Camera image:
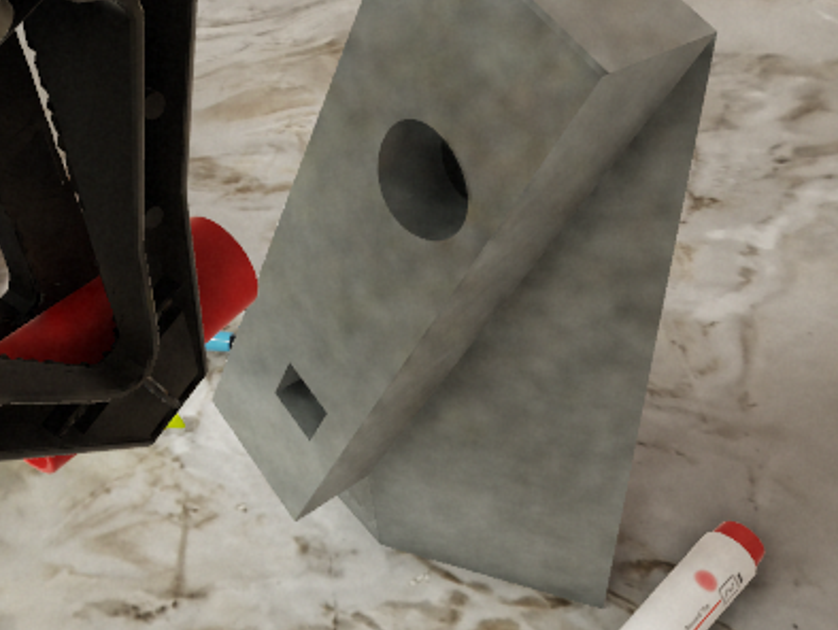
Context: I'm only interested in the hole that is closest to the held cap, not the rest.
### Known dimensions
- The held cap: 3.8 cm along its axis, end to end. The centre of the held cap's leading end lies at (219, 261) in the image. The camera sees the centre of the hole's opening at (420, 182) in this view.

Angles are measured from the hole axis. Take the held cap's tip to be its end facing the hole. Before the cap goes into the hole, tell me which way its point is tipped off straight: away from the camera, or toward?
Away
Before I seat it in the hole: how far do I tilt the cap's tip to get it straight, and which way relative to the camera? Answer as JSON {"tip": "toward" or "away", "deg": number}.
{"tip": "toward", "deg": 3}
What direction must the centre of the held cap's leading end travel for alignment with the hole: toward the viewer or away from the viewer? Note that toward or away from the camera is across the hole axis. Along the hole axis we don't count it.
Toward
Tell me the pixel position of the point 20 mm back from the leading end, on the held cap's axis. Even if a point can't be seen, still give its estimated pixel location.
(115, 340)
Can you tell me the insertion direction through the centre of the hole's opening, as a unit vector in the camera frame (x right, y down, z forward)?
[0.76, -0.36, 0.54]
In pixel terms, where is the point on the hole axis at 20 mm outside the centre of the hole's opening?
(328, 220)
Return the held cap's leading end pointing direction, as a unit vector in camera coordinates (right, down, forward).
[0.64, -0.55, 0.54]
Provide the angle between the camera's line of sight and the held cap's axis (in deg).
61°
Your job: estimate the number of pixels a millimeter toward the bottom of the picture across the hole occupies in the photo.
6.0
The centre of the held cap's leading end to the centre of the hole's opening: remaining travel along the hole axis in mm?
38.2 mm
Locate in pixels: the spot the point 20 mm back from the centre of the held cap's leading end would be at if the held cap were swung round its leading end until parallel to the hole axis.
(96, 312)
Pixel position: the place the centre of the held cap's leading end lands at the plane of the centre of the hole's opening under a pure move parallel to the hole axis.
(406, 184)
